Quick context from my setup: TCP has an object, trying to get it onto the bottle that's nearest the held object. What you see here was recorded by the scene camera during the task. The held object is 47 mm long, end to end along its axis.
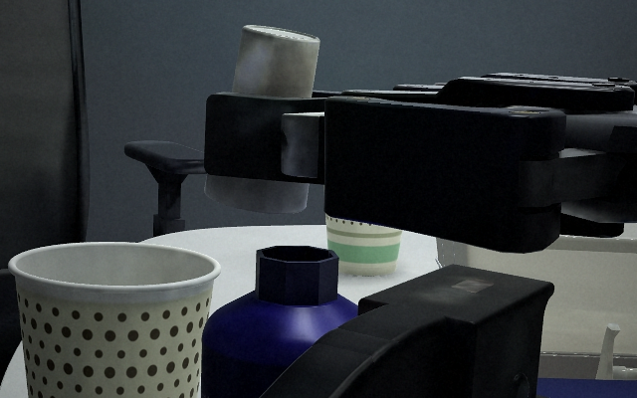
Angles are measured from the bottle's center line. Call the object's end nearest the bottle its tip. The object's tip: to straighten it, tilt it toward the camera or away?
Toward, by 4.5°.
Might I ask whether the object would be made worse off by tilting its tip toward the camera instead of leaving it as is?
No
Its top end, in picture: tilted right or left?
right
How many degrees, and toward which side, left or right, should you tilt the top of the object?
7.1 degrees, left
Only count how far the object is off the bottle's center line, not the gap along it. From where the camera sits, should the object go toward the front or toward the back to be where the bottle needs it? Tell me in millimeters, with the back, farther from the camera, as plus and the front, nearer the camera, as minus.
-7 mm
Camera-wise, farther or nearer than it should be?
Farther
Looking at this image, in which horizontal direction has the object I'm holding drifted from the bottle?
To the left.
